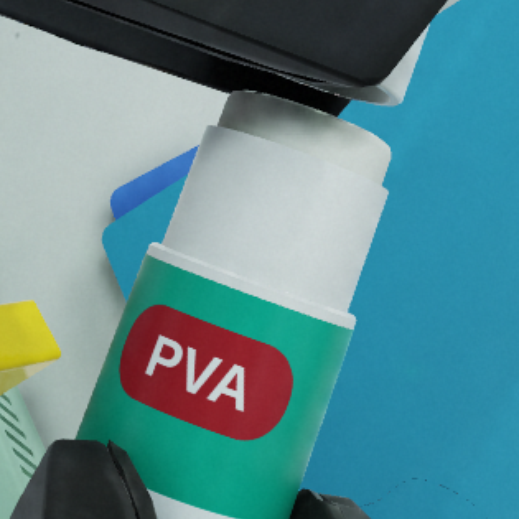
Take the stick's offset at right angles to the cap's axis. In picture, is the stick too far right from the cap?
Yes
